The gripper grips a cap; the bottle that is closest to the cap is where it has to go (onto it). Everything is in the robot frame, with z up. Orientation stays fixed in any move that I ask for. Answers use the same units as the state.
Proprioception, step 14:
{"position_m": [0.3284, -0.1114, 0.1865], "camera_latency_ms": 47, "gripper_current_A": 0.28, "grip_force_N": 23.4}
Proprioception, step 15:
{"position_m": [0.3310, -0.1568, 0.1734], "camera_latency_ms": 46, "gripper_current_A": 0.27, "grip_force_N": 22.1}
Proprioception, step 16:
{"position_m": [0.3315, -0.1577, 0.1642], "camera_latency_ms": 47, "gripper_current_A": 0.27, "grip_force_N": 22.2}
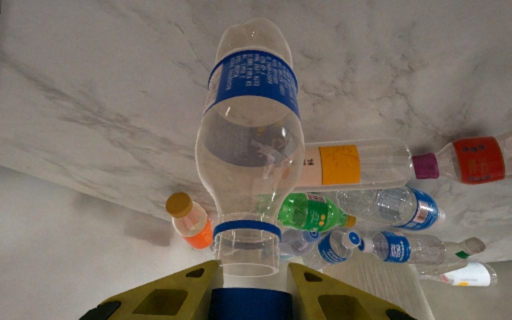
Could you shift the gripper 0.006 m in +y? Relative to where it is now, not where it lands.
[0.0000, 0.0060, 0.0000]
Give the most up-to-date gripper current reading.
0.27 A
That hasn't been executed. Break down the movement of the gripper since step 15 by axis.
[0.0005, -0.0009, -0.0092]
